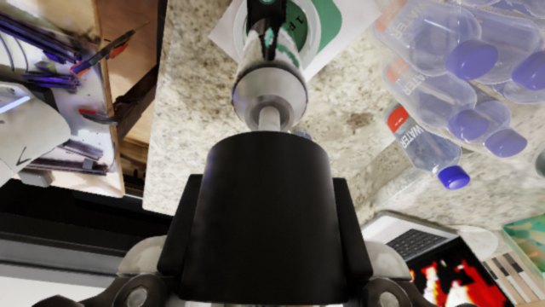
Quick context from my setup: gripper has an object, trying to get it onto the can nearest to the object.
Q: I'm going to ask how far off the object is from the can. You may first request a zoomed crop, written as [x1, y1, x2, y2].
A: [150, 40, 370, 260]
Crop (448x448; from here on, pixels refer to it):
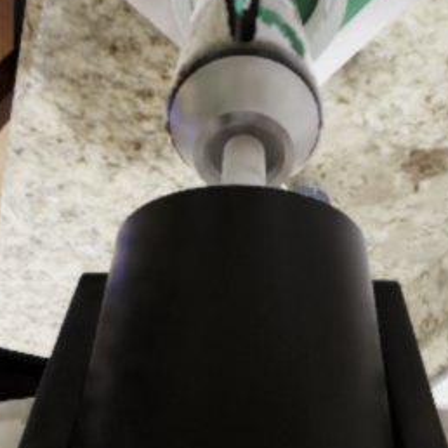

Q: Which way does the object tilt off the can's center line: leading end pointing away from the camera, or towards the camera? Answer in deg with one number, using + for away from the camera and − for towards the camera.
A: -16

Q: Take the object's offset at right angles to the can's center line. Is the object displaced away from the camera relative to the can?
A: No

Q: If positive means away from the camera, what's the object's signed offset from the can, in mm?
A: -4.5 mm

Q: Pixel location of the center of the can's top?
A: [243, 186]

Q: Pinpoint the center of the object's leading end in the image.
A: [241, 258]

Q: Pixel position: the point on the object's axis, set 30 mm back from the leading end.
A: [236, 409]

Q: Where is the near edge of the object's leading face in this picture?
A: [242, 182]

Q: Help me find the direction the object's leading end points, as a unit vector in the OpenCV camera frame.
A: [0.02, -0.85, 0.53]

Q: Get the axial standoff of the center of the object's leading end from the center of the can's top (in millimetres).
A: 31.1 mm

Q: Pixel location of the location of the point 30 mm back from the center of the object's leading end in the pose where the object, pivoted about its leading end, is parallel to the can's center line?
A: [239, 392]

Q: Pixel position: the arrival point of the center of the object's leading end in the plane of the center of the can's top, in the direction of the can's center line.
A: [243, 172]

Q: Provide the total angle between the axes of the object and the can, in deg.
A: 16°
